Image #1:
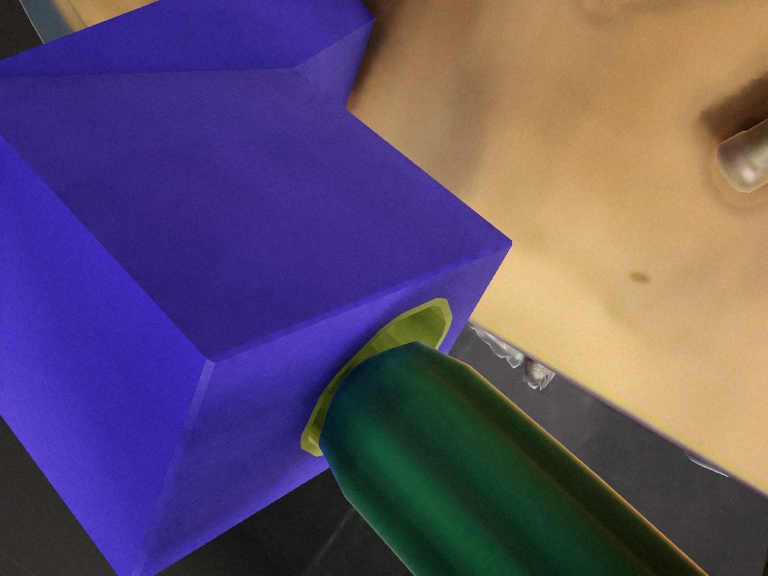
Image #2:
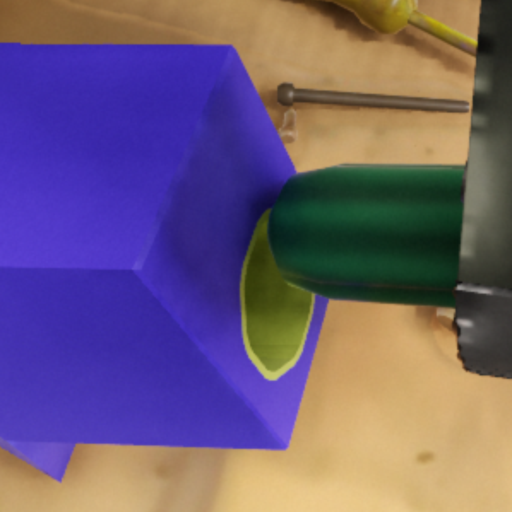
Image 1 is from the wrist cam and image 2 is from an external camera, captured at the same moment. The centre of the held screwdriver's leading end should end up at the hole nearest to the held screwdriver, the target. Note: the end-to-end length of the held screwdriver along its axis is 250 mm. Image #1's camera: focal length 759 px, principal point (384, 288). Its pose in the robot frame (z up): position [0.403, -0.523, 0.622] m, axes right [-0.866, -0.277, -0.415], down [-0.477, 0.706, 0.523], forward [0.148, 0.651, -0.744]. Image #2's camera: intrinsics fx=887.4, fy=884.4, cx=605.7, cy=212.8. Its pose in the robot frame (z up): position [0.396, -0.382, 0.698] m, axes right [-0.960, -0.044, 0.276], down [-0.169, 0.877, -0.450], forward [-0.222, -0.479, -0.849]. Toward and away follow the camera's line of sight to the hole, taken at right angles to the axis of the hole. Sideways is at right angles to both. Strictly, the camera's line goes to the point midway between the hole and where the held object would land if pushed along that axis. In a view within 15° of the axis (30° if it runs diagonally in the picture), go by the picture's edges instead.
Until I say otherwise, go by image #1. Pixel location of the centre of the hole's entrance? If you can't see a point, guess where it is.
(380, 379)

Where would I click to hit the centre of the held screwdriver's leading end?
(358, 381)

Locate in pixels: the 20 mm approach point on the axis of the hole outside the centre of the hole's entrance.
(481, 476)

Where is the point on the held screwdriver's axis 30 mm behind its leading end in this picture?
(531, 552)

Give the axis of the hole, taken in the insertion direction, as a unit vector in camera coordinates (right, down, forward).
[-0.69, -0.62, 0.38]

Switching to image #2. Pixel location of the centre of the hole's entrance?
(281, 290)

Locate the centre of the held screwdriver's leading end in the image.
(280, 228)

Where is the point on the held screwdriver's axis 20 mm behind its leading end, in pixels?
(398, 233)

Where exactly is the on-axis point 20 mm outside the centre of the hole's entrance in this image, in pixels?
(395, 293)

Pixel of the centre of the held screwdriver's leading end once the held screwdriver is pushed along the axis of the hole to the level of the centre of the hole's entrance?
(271, 228)

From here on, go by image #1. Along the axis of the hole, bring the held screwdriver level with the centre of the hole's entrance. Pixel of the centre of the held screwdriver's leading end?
(349, 373)

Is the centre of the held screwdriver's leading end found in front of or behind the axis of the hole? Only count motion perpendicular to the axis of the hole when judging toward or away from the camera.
In front

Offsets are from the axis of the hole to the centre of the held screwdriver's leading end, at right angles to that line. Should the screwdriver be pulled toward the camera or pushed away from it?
pushed

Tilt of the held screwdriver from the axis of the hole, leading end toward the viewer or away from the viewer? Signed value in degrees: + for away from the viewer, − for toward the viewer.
-1

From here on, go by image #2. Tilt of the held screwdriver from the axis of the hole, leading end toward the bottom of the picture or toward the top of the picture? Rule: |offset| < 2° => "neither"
neither
